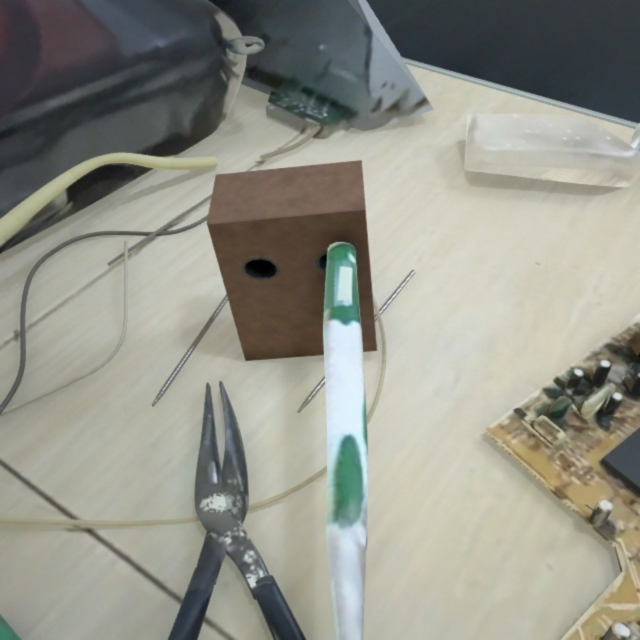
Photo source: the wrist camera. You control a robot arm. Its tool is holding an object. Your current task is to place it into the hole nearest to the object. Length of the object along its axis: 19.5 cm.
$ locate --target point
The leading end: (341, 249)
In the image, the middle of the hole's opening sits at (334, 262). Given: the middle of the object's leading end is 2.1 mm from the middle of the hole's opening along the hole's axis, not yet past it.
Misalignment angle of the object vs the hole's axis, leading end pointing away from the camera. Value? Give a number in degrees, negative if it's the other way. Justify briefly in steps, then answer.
If it were straight, the object would be seen about 39° from end-on
It's seen about 46° from end-on
Its tail end leans 46 - 39 = 7° further from the camera, so its leading end points nearer to the camera
Answer: -7
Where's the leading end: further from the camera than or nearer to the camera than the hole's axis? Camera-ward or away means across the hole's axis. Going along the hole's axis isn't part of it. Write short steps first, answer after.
Leading end at (341, 249), hole at (334, 262)
Gap along the axis ≈ 2.1 mm
Pushed straight in, it lands at (341, 246)
Its miss has a component of 16.2 px nearer to the camera
Scale that way ≈ 1.94 px/mm
Offset = 16.2 / 1.94 = 8.4 mm
Answer: Nearer
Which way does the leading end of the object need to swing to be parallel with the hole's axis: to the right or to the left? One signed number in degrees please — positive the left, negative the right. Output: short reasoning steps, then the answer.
Leading end at (341, 249)
50 mm back along its center line: (343, 352)
If it were straight, that would be at (344, 341)
The difference has a component of 1.5 px to the left
At about 2.89 px/mm, that's 1.5 / 2.89 = 0.5 mm
Its tail end leans asin(0.5 / 50) = 1° that way, so its leading end points to the right
Answer: 1
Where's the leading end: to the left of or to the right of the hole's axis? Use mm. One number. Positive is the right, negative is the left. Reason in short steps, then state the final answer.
Leading end at (341, 249), hole at (334, 262)
Gap along the axis ≈ 2.1 mm
Pushed straight in, it lands at (341, 246)
Its miss has a component of 7.1 px to the right
Scale that way ≈ 2.49 px/mm
Offset = 7.1 / 2.49 = 2.9 mm
Answer: 2.9
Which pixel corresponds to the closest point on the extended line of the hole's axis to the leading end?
(334, 266)
